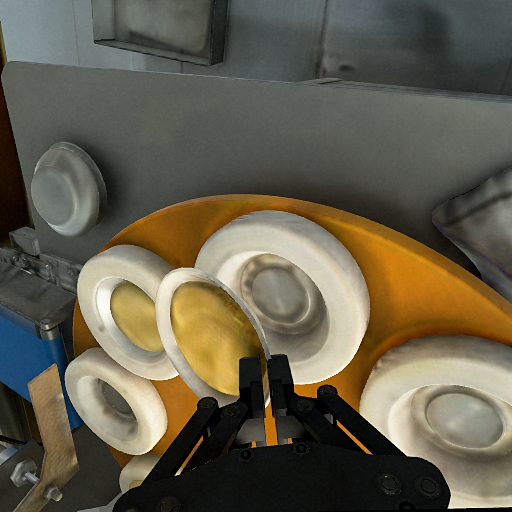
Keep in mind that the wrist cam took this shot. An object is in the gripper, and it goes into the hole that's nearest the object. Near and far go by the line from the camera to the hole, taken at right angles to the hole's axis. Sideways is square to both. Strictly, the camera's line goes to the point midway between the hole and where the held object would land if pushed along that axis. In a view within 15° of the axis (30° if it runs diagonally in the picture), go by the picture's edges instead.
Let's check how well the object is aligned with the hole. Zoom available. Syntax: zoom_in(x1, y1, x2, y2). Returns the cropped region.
zoom_in(130, 160, 400, 430)
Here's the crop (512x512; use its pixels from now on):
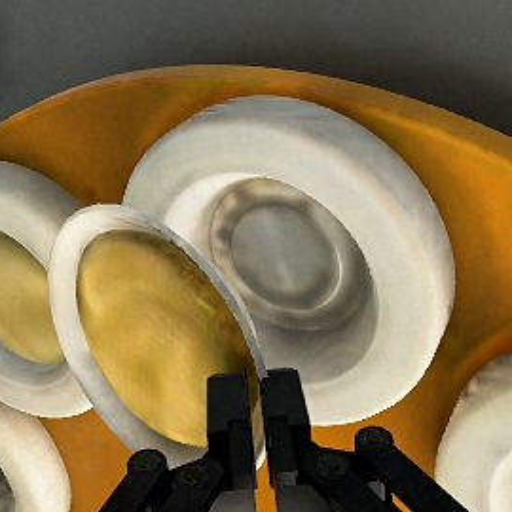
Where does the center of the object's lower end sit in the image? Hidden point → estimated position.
[188, 324]
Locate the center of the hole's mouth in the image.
[263, 284]
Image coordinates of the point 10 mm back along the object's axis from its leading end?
[160, 342]
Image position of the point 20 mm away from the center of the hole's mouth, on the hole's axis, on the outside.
[230, 320]
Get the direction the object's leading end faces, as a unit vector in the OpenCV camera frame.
[0.64, -0.33, 0.70]
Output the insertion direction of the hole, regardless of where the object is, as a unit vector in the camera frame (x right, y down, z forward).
[0.47, -0.39, 0.79]
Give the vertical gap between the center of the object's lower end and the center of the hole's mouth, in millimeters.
37.5
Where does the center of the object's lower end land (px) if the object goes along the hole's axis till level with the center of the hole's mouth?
[255, 255]
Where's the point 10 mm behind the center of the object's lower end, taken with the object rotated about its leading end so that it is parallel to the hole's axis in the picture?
[166, 345]
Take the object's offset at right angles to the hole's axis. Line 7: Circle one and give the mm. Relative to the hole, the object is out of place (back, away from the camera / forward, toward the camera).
Forward, toward the camera, 5.9 mm
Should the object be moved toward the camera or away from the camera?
away from the camera
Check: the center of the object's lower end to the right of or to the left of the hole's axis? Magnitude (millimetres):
7.5 mm left
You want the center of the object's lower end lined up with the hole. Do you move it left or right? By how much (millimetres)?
7.5 mm right
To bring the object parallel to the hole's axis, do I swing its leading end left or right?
Left
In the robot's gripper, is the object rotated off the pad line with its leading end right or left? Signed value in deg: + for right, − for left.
42.7
